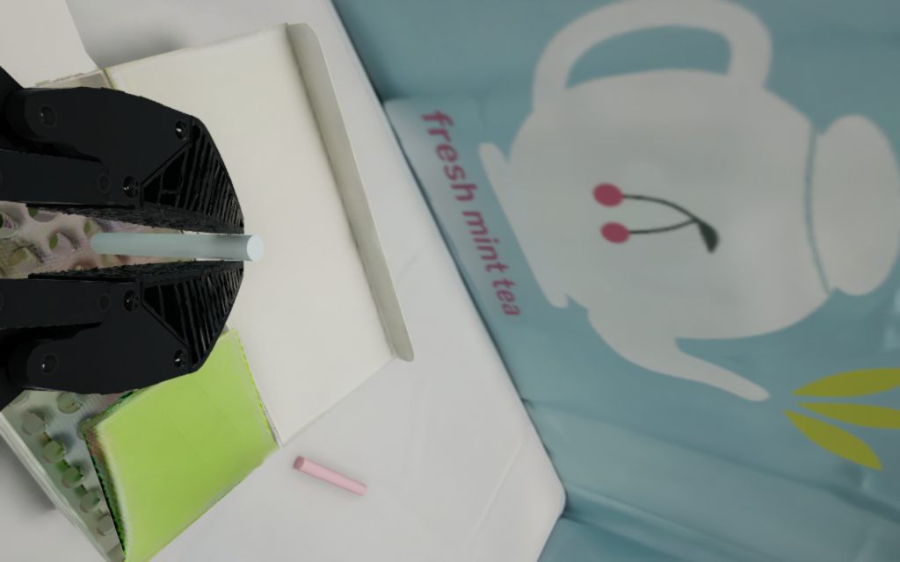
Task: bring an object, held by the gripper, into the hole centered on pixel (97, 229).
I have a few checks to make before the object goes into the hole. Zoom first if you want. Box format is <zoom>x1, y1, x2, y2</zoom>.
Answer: <zoom>70, 190, 190, 310</zoom>
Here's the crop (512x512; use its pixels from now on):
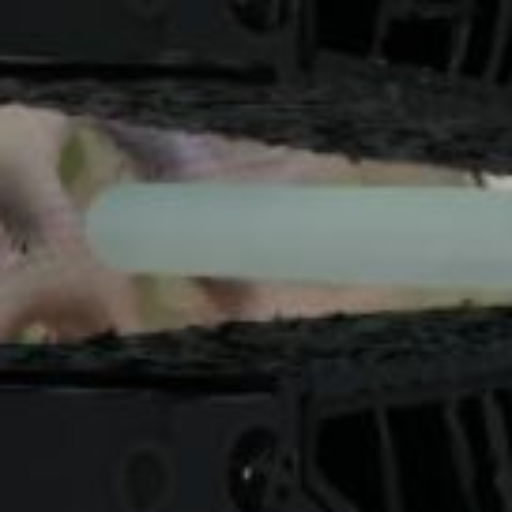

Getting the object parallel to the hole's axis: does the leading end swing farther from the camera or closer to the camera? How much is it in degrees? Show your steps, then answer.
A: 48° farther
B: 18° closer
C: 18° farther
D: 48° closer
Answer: Leading end at (122, 227)
30 mm back along its center line: (388, 236)
If it were straight, that would be at (272, 261)
The difference has a component of 116.8 px farther from the camera
At about 12.73 px/mm, that's 116.8 / 12.73 = 9.2 mm
Its back end leans asin(9.2 / 30) = 18° that way, so its leading end points closer to the camera
Answer: C

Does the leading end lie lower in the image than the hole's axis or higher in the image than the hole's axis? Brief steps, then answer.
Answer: Leading end at (122, 227), hole at (114, 171)
Gap along the axis ≈ 3.7 mm
Pushed straight in, it lands at (106, 224)
Its miss has a component of 53.7 px down in the image
Scale that way ≈ 11.33 px/mm
Offset = 53.7 / 11.33 = 4.7 mm
Answer: lower

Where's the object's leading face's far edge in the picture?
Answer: (163, 237)

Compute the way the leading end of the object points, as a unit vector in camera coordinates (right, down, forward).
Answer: [-0.94, -0.05, 0.34]

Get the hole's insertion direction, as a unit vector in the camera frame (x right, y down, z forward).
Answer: [-0.77, -0.13, 0.62]

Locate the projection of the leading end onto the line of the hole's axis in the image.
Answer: (131, 174)
